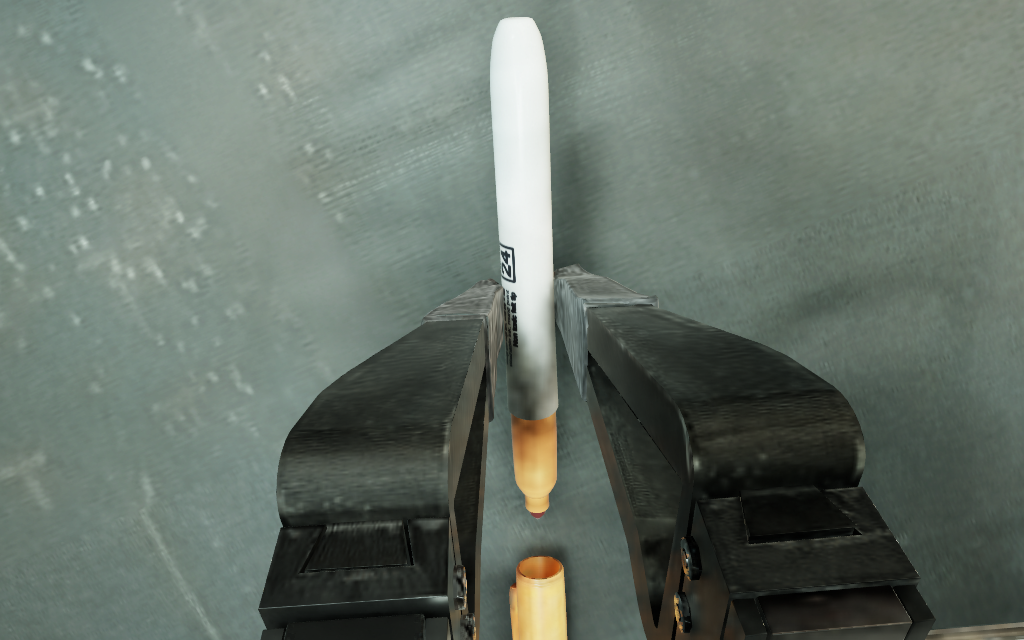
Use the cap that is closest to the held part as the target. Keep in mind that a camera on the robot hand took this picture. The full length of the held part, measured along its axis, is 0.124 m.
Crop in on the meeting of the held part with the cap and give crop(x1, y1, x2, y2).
crop(460, 420, 650, 610)
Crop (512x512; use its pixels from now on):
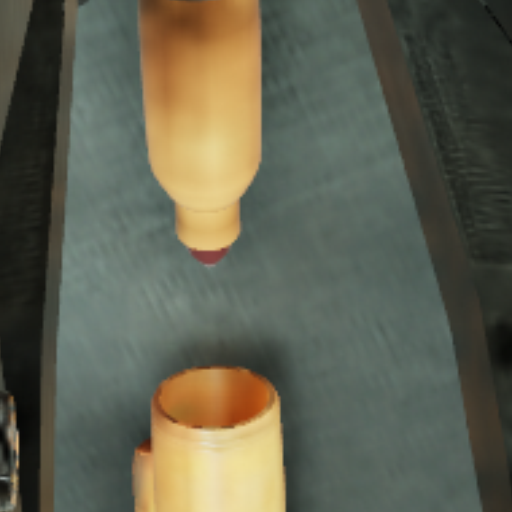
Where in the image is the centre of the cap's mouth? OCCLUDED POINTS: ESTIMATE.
(214, 396)
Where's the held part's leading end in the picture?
(209, 264)
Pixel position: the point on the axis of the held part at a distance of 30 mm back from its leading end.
(199, 22)
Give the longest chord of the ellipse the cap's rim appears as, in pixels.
109 px
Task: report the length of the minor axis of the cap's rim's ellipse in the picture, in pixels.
58 px
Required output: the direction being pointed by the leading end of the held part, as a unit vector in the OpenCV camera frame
[0.05, 0.89, 0.46]
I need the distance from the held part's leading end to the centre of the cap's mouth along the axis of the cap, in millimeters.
14.5 mm
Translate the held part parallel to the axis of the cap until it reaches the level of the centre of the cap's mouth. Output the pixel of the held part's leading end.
(216, 397)
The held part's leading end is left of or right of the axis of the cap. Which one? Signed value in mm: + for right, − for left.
0.2
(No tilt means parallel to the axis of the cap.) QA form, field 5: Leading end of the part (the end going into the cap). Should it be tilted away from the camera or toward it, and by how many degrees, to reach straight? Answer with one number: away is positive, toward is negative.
-18°
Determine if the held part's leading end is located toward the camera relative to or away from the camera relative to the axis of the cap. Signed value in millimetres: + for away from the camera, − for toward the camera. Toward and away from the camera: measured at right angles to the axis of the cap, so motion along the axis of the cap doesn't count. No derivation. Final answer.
-0.2
